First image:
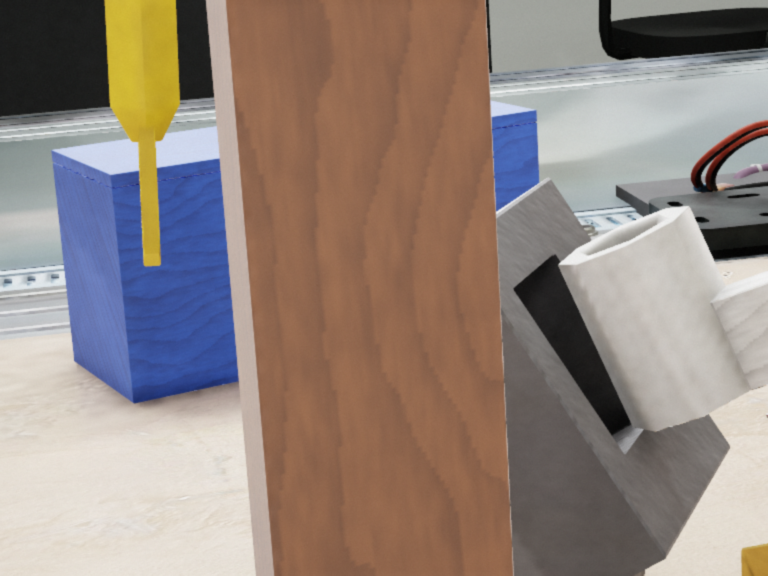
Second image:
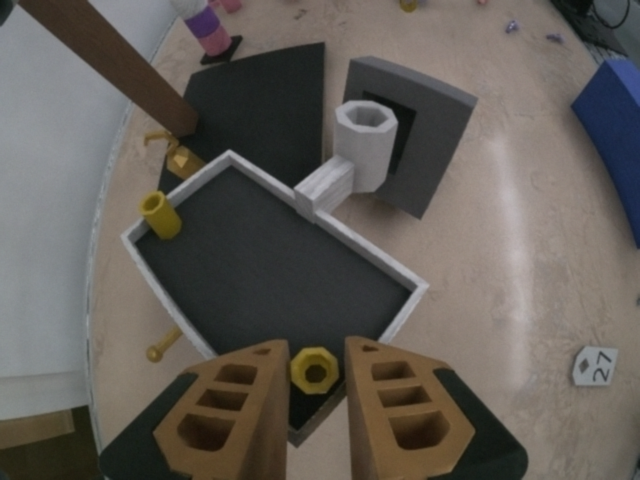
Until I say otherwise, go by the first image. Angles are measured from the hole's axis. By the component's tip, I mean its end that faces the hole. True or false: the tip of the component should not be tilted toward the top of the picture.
True

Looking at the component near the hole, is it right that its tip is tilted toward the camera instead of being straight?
No

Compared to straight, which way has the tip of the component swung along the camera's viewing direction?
Away from the camera

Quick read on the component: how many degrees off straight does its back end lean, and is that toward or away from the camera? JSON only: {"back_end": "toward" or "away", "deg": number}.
{"back_end": "toward", "deg": 4.7}

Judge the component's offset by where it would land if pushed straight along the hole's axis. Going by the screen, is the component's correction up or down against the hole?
The correction is down on the screen.

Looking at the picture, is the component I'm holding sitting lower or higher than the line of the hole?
higher
